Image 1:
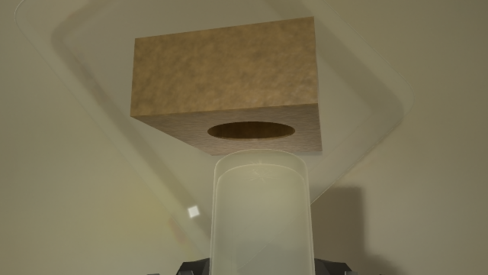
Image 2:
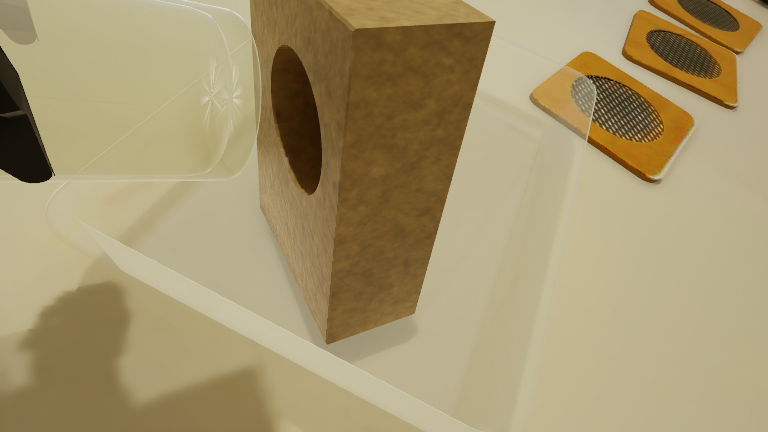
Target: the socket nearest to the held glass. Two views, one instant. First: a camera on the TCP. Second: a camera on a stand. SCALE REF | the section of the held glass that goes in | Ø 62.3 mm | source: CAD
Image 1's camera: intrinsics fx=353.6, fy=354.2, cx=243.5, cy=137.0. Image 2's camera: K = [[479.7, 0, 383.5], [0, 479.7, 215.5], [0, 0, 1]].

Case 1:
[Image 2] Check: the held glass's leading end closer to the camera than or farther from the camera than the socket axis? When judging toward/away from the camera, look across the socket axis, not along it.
closer
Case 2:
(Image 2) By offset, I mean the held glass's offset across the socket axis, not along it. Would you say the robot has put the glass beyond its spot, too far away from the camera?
No
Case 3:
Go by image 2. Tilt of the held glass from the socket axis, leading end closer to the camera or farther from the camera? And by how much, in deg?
farther, 9 deg
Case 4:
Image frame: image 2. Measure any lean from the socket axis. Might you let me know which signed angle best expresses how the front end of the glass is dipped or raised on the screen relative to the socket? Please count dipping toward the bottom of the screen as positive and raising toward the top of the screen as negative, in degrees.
+11°
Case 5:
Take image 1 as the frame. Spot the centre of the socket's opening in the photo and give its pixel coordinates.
[251, 132]
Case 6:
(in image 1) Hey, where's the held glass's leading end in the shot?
[260, 165]
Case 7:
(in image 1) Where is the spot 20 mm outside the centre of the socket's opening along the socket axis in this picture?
[251, 158]
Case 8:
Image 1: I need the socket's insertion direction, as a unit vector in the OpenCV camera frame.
[0.00, -0.98, 0.21]
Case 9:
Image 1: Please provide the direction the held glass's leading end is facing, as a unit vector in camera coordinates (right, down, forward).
[0.01, -0.90, 0.44]
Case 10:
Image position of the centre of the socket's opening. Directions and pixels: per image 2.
[293, 122]
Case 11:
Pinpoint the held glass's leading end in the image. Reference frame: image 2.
[233, 98]
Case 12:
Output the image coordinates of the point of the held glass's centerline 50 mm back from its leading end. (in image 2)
[78, 83]
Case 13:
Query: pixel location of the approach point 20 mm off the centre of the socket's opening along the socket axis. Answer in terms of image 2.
[249, 129]
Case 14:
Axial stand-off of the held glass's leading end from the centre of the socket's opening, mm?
28.2 mm
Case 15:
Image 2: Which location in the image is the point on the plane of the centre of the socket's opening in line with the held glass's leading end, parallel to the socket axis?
[303, 90]
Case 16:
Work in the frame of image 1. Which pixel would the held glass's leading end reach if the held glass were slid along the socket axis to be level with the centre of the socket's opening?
[260, 125]
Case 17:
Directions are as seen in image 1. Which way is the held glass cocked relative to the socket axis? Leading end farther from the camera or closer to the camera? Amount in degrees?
farther, 14 deg
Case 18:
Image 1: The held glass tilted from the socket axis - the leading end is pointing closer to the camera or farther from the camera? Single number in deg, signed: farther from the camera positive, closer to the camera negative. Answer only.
14
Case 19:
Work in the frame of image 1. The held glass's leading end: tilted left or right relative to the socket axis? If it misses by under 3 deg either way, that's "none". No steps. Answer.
none
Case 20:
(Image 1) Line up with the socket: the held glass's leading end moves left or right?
left
